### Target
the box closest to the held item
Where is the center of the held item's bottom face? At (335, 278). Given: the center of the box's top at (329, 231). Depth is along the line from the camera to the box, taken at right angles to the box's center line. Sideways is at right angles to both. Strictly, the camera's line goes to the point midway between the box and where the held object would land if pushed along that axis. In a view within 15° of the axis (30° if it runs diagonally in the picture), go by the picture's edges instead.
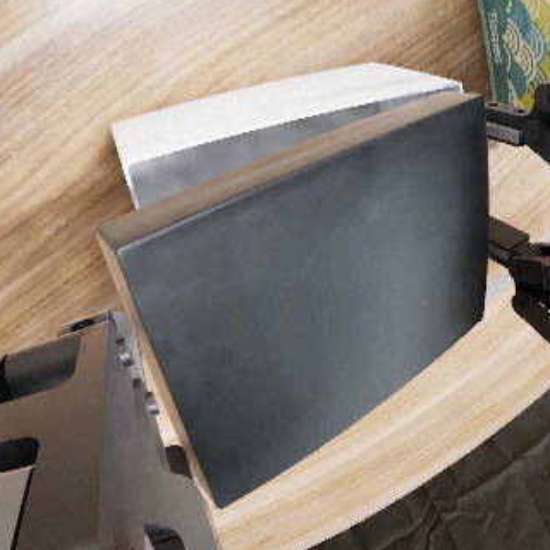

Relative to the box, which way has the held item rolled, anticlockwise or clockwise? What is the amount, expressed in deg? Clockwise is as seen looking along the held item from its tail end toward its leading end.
1 degree anticlockwise
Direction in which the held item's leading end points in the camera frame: [-0.39, -0.31, 0.87]
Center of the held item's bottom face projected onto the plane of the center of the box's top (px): (305, 245)
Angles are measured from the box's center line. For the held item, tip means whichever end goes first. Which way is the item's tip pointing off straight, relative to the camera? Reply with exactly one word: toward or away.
toward
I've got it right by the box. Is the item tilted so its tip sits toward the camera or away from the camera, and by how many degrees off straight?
Tip toward the camera, 5°
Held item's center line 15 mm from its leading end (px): (362, 291)
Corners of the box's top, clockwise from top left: (120, 162), (462, 81), (456, 280), (187, 374)
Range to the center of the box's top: 21.2 cm
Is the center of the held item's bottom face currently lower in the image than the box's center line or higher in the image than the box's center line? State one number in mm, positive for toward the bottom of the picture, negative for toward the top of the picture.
+11.8
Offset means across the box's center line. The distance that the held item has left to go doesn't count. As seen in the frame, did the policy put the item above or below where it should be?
Below
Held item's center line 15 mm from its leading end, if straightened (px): (353, 298)
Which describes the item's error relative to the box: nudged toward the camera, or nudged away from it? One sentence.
It's nudged toward the camera.
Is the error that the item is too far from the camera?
No
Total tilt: 17 degrees
